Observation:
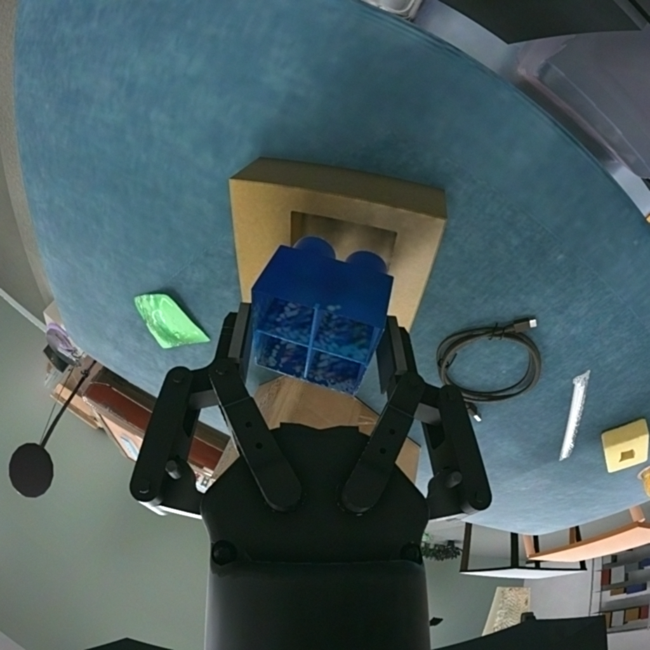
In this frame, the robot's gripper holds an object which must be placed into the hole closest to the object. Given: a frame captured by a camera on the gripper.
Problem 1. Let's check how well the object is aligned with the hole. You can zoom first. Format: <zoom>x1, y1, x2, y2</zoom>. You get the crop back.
<zoom>220, 170, 480, 430</zoom>
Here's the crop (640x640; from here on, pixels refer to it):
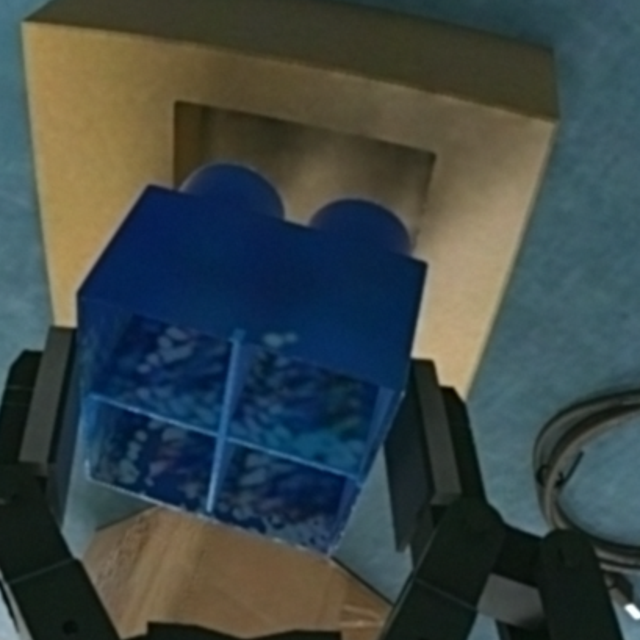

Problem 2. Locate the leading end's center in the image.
(287, 268)

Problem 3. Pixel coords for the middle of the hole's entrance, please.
(290, 232)

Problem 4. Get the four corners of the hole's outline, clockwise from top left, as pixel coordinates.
(173, 99), (437, 153), (389, 350), (172, 298)

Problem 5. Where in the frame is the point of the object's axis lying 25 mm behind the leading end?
(261, 333)

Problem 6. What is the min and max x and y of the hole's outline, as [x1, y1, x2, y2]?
[172, 99, 437, 350]

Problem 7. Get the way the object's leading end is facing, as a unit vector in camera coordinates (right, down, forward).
[0.27, -0.71, 0.65]

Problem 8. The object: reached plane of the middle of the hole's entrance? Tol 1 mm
No

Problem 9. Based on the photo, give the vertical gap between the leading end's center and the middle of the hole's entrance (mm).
12.7

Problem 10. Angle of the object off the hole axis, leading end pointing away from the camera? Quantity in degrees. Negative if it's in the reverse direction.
-1

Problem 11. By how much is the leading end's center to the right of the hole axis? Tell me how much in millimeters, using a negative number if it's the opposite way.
3.0

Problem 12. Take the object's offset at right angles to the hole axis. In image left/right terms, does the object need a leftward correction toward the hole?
Yes

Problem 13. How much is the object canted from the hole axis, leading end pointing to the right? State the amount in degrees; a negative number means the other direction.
-1

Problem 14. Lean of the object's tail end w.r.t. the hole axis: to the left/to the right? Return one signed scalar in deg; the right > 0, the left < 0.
1

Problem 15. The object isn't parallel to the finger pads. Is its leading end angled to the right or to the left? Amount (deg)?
16° right

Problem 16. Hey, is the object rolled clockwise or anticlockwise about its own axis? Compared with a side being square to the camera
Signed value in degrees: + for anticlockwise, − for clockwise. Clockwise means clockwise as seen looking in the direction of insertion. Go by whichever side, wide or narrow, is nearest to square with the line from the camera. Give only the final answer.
7

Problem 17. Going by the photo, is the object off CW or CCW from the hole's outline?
It's off 4° CW.

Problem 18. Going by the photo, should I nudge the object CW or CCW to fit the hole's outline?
Nudge it 4° CCW.

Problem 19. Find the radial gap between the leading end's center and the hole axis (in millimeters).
3.4
